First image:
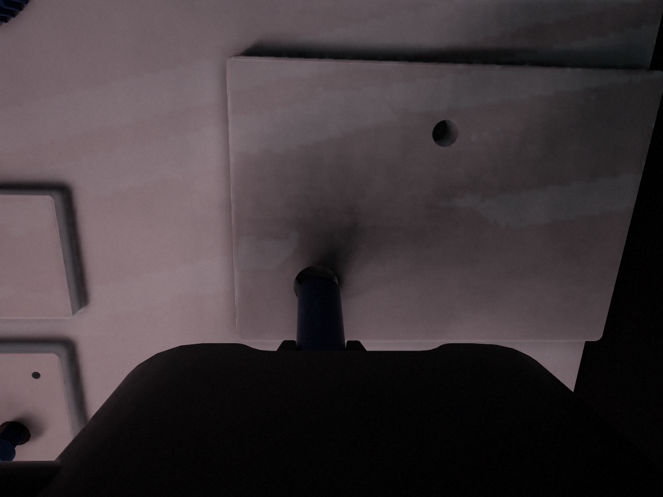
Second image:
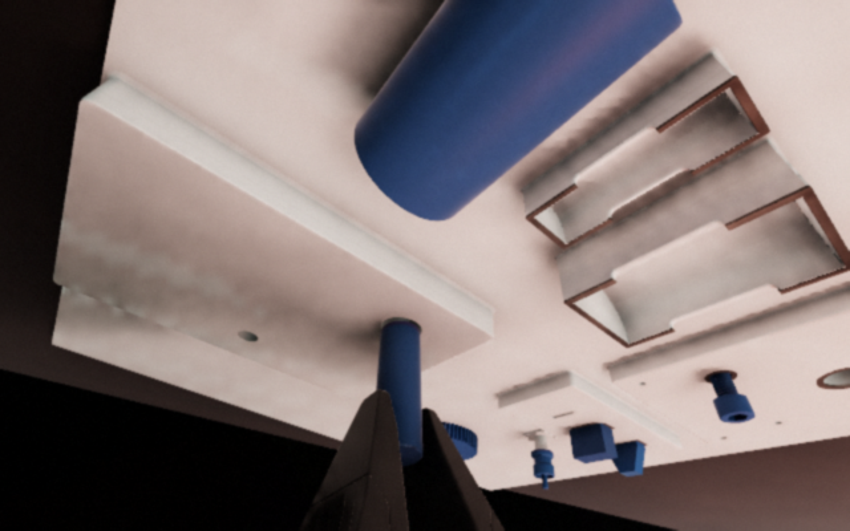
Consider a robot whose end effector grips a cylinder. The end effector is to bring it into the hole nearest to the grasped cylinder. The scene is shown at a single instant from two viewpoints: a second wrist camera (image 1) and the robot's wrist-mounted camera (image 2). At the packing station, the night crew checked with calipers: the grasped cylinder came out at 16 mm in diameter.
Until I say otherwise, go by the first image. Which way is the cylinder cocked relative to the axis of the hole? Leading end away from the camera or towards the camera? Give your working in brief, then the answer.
If it were straight, the cylinder would be seen about 25° from end-on
It's seen about 35° from end-on
Its back end leans 35 - 25 = 10° away from the camera, so its leading end points towards the camera
=> Towards

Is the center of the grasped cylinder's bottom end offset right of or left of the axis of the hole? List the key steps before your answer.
Leading end at (319,293), hole at (316,286)
Gap along the axis ≈ 3.0 mm
Pushed straight in, it lands at (318,289)
Its miss has a component of 2.7 px right
Scale that way ≈ 2.61 px/mm
Offset = 2.7 / 2.61 = 1.0 mm
=> Right

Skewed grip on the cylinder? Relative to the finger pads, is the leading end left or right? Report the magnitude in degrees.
0°

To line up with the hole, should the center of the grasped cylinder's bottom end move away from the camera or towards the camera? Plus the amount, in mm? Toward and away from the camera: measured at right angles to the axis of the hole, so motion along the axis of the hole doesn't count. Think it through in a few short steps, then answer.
The first image: leading end at (319,293), hole at (316,286)
The second image: leading end at (400,332), hole at (401,329)
Let g be the gap along the axis, d the offset away from the first image's camera, and s the offset to the right in the first image
s ≈ 1.0 mm
In the first image it looks 2.7 mm out along the axis: 0.41 g + 0.91 d - 0.01 s = 2.7
In the second image it looks 1.5 mm out along the axis: 0.85 g - 0.46 d - 0.25 s = 1.5
Solving: g = 3.0 mm, d = 1.6 mm
=> 1.6 mm towards
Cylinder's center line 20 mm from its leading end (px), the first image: (320,326)
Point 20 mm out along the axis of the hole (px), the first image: (317,310)
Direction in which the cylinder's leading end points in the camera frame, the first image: [-0.04, -0.49, 0.87]
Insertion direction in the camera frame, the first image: [-0.05, -0.34, 0.94]
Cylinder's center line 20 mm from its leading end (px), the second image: (399,375)
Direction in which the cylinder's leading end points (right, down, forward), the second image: [-0.03, -0.66, 0.75]
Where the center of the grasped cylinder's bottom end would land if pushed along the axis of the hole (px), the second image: (401,326)

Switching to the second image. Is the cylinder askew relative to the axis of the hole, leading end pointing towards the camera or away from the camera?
Away
